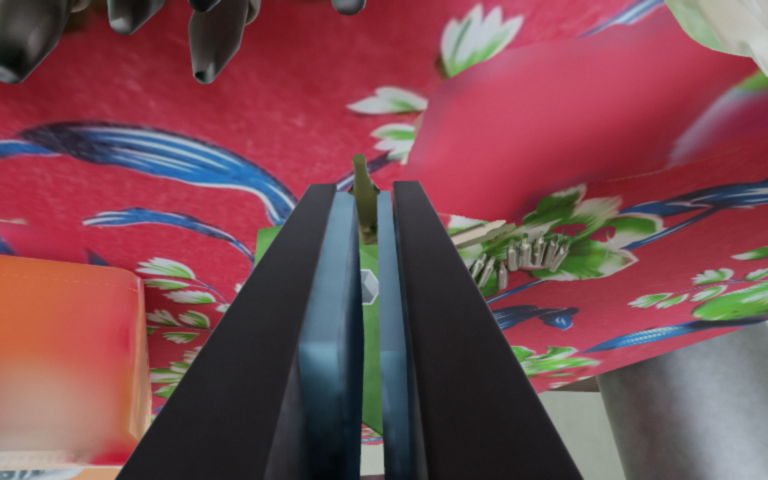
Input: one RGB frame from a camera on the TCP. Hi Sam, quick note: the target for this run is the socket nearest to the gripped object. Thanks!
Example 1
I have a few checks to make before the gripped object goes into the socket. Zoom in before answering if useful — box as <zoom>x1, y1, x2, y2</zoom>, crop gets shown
<zoom>280, 170, 470, 360</zoom>
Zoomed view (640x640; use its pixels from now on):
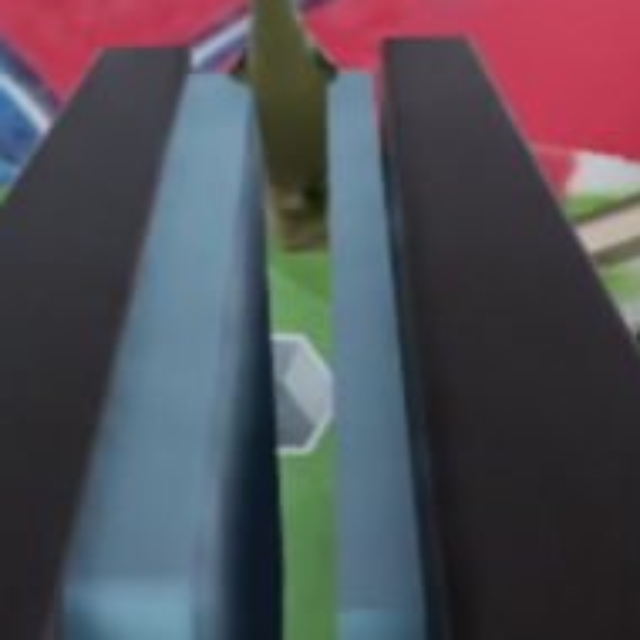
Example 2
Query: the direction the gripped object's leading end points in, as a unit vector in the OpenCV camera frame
[0.04, 0.40, 0.91]
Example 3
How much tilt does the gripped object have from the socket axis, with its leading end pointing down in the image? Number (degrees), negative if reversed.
7
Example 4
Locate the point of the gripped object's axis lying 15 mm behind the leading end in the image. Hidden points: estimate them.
(284, 86)
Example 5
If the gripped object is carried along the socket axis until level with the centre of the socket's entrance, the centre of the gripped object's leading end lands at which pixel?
(264, 353)
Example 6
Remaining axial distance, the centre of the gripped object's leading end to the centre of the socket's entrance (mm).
Hard to tell from nearly end-on: roughly 29 to 41 mm. A look from the side would settle it.
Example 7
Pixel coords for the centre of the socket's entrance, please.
(265, 393)
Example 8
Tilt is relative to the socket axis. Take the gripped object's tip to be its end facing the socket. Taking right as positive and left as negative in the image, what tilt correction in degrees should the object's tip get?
-9°
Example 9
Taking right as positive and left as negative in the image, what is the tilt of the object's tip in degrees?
9°
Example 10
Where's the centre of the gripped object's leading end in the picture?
(306, 223)
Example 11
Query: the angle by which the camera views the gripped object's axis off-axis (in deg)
25
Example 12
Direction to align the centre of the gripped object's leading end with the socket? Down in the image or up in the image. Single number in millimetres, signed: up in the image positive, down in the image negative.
-3
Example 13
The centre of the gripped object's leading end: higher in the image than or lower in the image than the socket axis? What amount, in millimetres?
3 mm higher
